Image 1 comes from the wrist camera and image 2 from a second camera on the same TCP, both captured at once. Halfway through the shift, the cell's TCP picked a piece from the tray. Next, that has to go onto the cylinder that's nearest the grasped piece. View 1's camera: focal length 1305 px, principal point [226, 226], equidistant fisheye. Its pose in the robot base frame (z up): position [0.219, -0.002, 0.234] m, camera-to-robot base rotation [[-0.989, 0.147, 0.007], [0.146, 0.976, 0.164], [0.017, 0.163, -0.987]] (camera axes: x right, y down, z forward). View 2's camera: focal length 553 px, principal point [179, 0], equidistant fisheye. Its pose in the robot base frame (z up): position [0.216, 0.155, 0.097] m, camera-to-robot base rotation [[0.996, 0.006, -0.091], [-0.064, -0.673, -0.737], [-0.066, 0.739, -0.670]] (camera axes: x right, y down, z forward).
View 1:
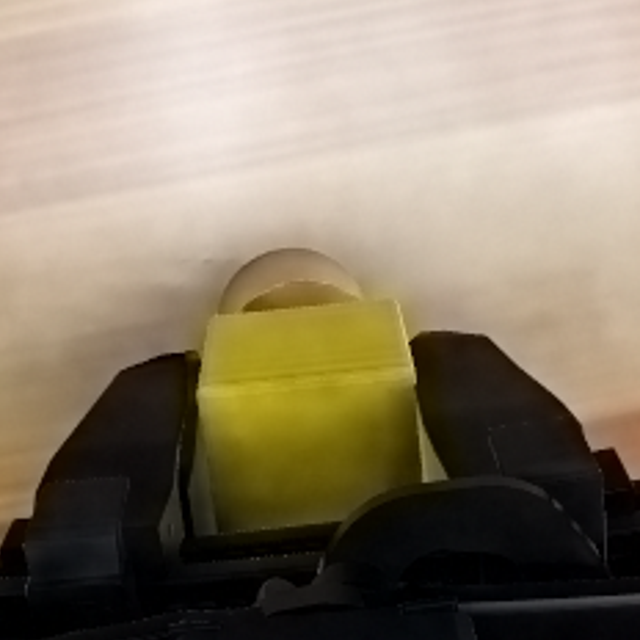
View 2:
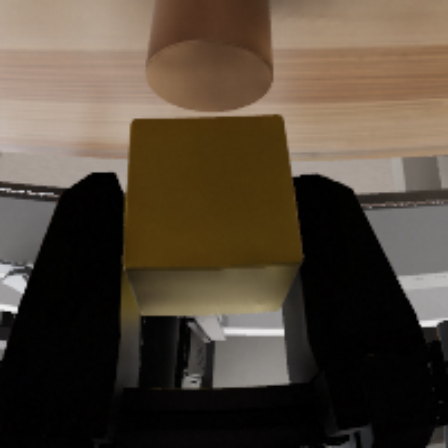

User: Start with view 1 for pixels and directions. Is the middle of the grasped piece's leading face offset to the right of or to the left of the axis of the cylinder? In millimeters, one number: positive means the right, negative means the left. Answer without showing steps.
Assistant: -0.2
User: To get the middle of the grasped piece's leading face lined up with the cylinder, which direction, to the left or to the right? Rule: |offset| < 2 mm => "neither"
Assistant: neither
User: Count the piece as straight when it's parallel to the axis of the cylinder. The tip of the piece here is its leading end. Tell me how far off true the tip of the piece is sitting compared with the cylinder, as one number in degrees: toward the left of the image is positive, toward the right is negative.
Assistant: -5°
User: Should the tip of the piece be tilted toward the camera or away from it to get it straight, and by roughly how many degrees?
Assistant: Away from the camera, 5°
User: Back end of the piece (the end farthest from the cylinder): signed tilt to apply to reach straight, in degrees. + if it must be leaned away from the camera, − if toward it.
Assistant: -5°
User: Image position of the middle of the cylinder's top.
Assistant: [304, 365]
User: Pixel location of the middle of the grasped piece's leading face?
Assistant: [312, 397]
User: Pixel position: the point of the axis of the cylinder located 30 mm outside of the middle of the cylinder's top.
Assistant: [320, 422]
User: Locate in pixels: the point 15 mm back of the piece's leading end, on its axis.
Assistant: [314, 440]
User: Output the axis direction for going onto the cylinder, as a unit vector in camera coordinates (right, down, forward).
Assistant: [-0.02, -0.16, 0.99]
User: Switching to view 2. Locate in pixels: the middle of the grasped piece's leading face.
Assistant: [206, 157]
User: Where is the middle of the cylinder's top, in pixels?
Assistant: [209, 80]
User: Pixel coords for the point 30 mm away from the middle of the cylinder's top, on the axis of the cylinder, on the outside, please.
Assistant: [203, 211]
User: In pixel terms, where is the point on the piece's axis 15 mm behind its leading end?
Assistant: [209, 225]
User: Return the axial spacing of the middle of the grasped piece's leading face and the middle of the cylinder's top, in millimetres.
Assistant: 18.3
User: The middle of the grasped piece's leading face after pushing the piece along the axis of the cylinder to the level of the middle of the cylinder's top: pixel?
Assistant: [209, 81]
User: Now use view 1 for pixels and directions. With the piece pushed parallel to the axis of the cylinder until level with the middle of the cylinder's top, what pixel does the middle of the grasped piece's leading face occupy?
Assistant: [303, 365]
